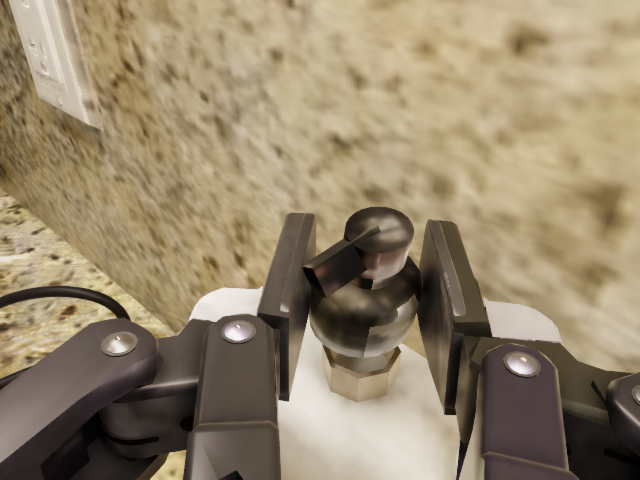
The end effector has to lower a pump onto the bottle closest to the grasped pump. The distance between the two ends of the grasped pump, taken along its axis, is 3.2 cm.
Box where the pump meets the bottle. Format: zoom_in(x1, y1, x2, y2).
zoom_in(230, 170, 490, 430)
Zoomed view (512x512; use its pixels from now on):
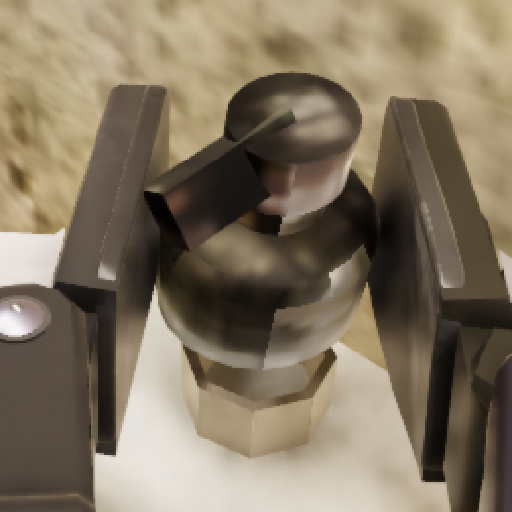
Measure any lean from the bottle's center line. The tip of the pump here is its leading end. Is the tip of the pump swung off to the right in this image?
No.
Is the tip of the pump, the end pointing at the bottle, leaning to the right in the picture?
No
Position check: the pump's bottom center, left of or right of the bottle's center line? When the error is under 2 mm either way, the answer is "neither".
neither
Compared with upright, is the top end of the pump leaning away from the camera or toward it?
toward
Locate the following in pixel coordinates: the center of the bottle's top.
(258, 350)
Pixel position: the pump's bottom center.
(258, 287)
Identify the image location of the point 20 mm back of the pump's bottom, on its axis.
(280, 180)
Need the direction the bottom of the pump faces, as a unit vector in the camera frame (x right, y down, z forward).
[-0.07, 0.68, 0.73]
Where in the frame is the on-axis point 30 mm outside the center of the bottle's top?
(268, 164)
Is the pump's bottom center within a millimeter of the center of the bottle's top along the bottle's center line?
No
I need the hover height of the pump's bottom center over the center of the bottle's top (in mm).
11.1
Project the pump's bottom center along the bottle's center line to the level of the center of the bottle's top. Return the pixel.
(255, 350)
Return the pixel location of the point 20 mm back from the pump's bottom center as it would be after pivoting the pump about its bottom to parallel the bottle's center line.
(265, 156)
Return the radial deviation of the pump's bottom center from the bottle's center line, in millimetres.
0.4
